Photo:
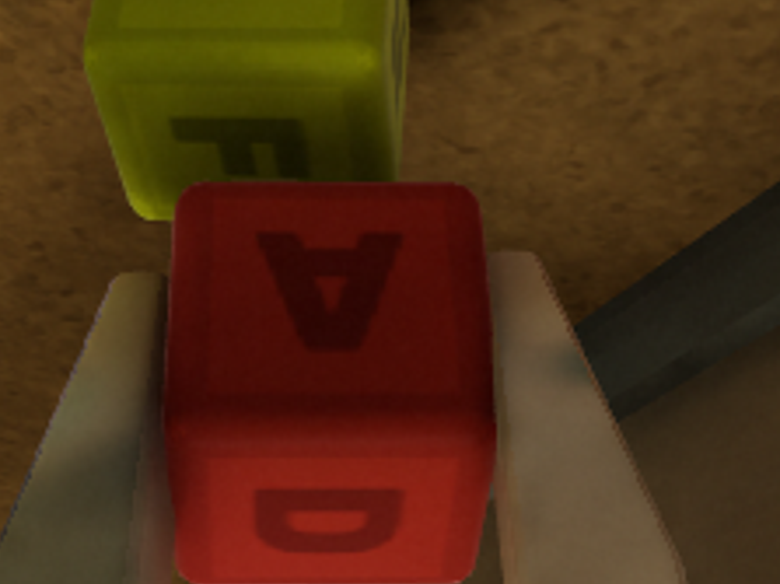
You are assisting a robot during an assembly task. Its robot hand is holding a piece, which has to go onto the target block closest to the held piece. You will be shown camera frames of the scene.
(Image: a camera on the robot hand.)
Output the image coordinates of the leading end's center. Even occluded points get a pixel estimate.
(324, 263)

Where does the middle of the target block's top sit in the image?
(244, 152)

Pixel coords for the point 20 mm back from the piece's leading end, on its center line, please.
(327, 405)

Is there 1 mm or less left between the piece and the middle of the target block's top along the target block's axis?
no

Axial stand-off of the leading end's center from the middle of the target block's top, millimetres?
8.7 mm

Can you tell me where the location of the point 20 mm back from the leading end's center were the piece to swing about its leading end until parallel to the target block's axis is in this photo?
(309, 414)

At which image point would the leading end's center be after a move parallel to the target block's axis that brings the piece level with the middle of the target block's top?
(330, 203)

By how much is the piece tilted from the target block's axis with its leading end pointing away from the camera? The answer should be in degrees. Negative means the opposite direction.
6.3

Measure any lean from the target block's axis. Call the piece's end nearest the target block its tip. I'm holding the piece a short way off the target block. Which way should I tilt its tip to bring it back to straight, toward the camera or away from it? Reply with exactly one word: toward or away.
toward

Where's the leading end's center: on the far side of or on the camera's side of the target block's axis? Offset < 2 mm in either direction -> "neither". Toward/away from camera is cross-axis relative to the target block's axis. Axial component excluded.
far side

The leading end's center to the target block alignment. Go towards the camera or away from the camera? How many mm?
8.5 mm towards

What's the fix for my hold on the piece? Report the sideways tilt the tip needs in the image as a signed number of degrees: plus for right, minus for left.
5.2°

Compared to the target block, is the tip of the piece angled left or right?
Left.

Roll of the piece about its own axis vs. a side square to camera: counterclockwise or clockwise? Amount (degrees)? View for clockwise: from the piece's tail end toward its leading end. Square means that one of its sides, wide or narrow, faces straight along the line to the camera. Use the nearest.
2.3 deg clockwise

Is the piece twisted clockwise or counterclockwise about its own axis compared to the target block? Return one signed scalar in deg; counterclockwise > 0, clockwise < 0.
-6.8
